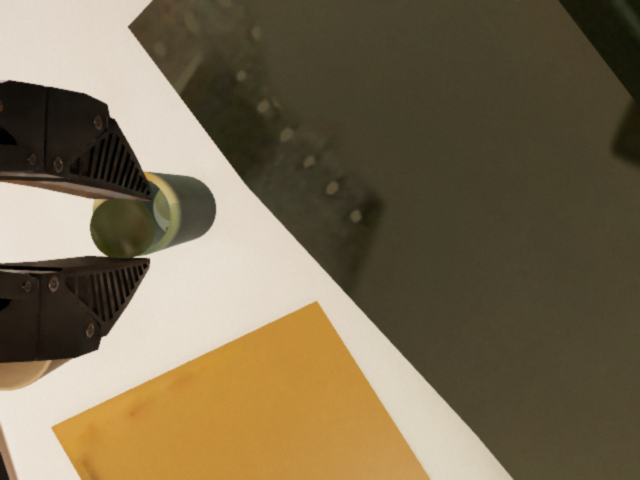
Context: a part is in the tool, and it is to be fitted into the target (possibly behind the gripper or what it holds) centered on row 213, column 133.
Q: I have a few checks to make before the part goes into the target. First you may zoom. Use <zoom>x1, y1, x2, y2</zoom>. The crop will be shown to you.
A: <zoom>60, 140, 250, 330</zoom>
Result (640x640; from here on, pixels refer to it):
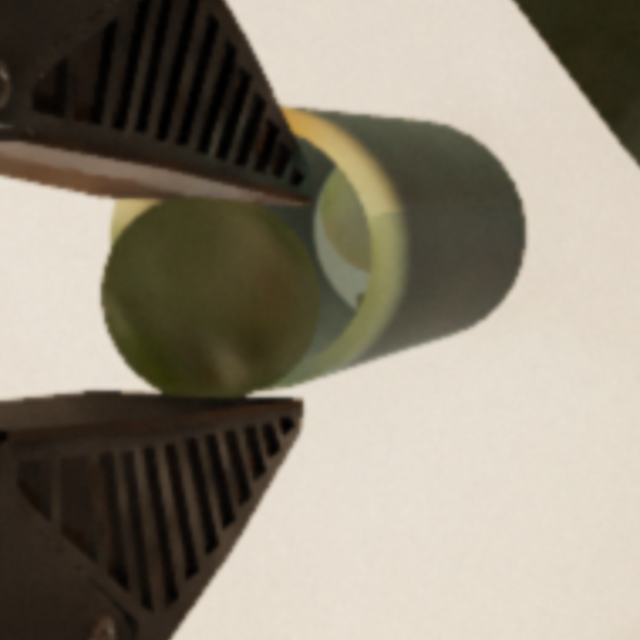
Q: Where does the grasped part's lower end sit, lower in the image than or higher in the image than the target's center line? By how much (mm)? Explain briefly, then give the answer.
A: Leading end at [225, 296], target at [248, 248]
Gap along the axis ≈ 4.4 mm
Pushed straight in, it lands at [240, 293]
Its miss has a component of 43.2 px down in the image
Scale that way ≈ 7.65 px/mm
Offset = 43.2 / 7.65 = 5.6 mm
=> Lower, 5.6 mm
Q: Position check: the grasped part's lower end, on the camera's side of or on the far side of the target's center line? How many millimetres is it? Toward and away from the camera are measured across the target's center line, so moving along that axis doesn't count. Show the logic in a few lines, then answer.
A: Leading end at [225, 296], target at [248, 248]
Gap along the axis ≈ 4.4 mm
Pushed straight in, it lands at [240, 293]
Its miss has a component of 15.6 px away from the camera
Scale that way ≈ 7.4 px/mm
Offset = 15.6 / 7.4 = 2.1 mm
=> Far side, 2.1 mm
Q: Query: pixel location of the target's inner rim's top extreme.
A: [226, 122]
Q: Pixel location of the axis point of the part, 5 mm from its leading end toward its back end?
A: [204, 299]
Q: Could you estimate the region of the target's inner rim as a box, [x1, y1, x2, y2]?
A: [126, 121, 371, 373]
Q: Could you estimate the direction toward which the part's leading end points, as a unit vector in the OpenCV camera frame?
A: [0.10, -0.11, 0.99]
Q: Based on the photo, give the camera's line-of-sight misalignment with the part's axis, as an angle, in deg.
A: 29 degrees
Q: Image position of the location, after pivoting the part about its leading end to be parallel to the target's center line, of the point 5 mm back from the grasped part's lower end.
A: [206, 299]
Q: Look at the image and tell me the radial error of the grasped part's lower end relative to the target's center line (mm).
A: 6.0 mm
